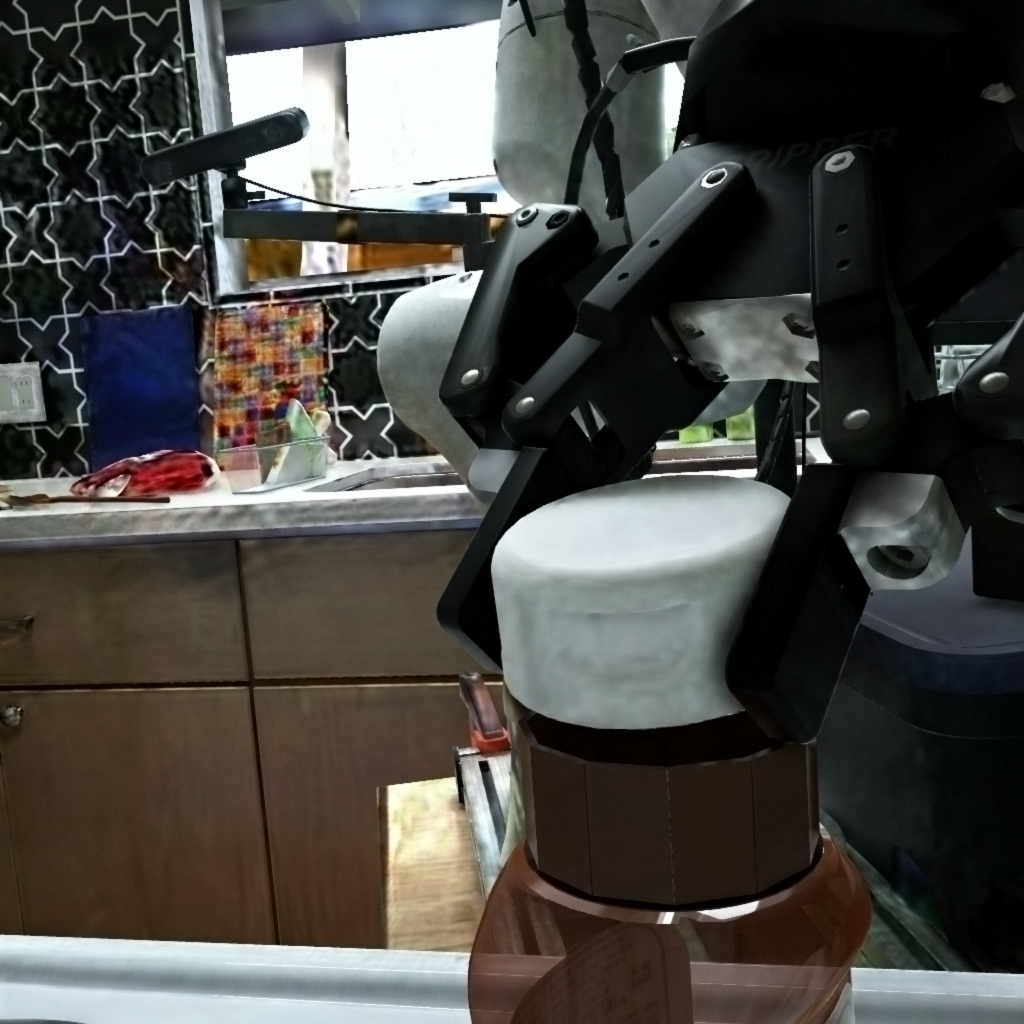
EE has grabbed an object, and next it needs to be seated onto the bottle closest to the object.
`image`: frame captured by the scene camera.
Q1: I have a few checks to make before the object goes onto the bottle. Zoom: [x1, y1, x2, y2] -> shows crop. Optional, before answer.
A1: [320, 360, 830, 870]
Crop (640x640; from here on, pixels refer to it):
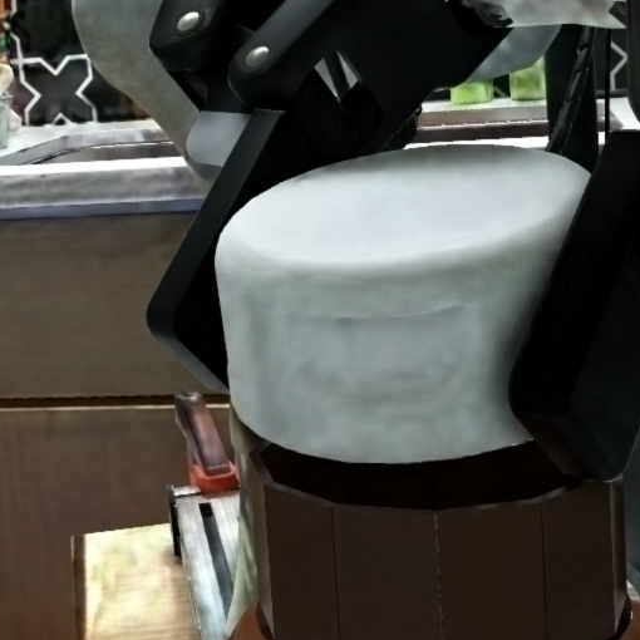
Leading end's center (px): (429, 364)
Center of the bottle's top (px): (432, 447)
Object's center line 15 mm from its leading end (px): (414, 261)
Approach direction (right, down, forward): [0.07, 0.99, 0.13]
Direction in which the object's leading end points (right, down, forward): [0.18, 0.94, 0.29]
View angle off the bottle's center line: 72°
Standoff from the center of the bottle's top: 8.9 mm
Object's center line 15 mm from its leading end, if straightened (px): (423, 254)
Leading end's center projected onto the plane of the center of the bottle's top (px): (433, 428)

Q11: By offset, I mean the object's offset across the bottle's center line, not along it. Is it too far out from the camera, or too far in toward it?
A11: Too far out from the camera, 8.3 mm.

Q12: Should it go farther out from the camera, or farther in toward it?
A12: Farther in toward the camera, 8.3 mm.

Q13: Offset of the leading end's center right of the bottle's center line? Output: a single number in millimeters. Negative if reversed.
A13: 0.3

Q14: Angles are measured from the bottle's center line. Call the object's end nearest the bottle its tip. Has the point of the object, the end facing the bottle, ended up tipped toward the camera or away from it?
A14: Away from it

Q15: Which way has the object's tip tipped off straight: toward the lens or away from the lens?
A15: Away from the lens, by 11°.

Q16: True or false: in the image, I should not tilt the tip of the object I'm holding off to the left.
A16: False

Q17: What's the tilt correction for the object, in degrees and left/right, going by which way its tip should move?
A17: 5° left
